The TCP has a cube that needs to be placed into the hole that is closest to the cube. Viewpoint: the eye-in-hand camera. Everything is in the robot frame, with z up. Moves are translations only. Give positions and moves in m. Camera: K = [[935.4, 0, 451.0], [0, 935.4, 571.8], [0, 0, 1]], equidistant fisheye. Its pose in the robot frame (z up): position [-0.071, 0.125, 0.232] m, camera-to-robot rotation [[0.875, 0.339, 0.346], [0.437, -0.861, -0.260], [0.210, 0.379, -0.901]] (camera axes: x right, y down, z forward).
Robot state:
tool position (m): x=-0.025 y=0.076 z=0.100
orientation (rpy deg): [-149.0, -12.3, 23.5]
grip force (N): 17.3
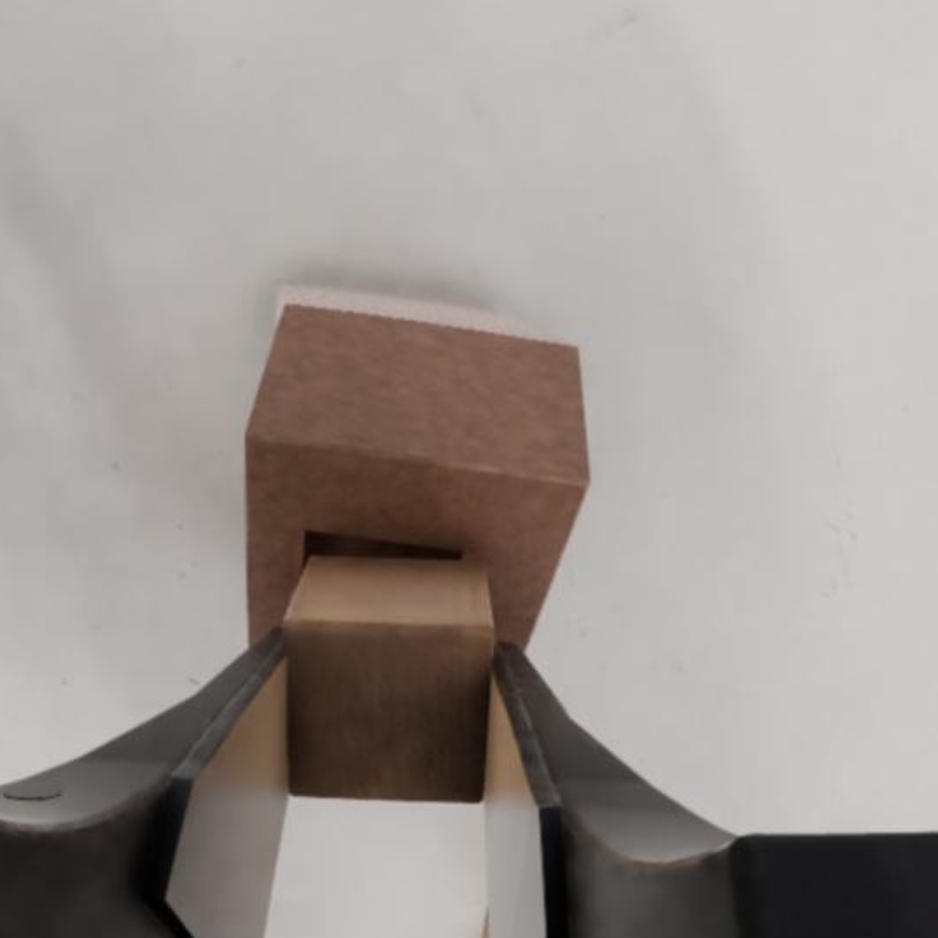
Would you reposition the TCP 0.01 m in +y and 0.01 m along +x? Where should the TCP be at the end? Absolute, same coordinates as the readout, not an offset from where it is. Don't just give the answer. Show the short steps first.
Now at x=-0.025 y=0.076 z=0.100
Move by x=0.010 y=0.010 z=0.000
x: -0.025 + 0.010 = -0.015
y: 0.076 + 0.010 = 0.086
z: 0.100 + 0.000 = 0.100
So: x=-0.015 y=0.086 z=0.100
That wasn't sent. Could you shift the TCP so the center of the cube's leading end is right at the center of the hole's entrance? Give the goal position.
x=-0.028 y=0.079 z=0.092
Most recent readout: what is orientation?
[-149.0, -12.3, 23.5]
